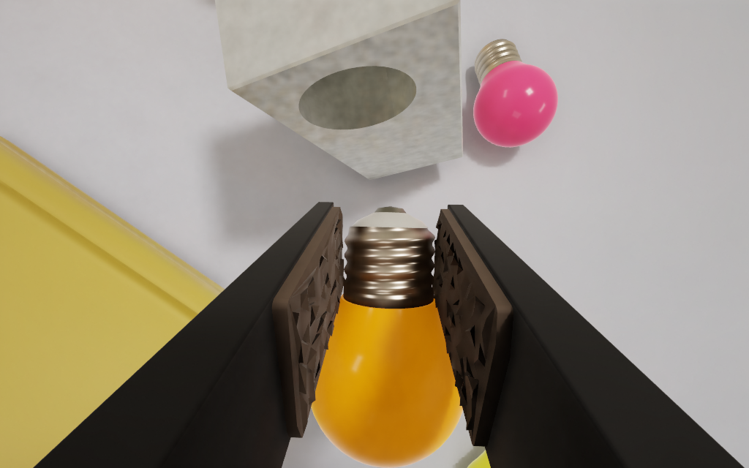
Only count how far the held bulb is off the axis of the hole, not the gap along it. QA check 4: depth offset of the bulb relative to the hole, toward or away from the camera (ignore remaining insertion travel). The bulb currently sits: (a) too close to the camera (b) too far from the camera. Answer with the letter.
a
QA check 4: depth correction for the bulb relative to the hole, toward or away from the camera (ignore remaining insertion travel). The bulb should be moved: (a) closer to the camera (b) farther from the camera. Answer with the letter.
b
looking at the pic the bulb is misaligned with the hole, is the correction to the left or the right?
to the left
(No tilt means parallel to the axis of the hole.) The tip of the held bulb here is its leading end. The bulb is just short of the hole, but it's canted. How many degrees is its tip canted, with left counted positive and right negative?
-11.6°
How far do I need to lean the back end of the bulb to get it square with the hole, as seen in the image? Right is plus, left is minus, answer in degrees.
11.6°
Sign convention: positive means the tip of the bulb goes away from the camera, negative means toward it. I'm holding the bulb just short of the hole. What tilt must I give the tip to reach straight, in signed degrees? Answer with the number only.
5.0
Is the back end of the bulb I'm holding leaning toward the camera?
No.
